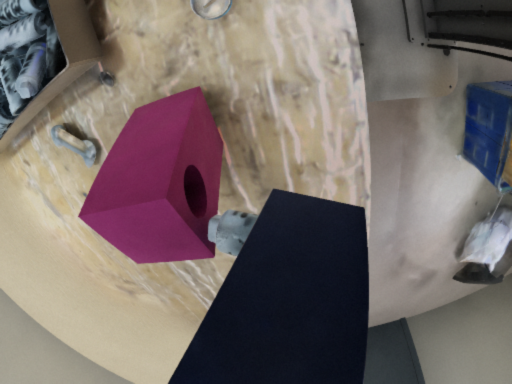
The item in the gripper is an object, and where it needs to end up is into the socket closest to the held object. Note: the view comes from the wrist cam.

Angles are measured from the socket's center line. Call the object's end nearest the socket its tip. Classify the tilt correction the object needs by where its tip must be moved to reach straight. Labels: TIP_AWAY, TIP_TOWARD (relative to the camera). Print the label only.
TIP_TOWARD

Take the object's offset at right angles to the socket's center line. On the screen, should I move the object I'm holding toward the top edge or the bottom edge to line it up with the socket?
top

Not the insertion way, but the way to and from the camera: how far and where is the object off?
1 mm too far from the camera

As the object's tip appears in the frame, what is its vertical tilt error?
Tip tilted up

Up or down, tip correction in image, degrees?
Down 20°
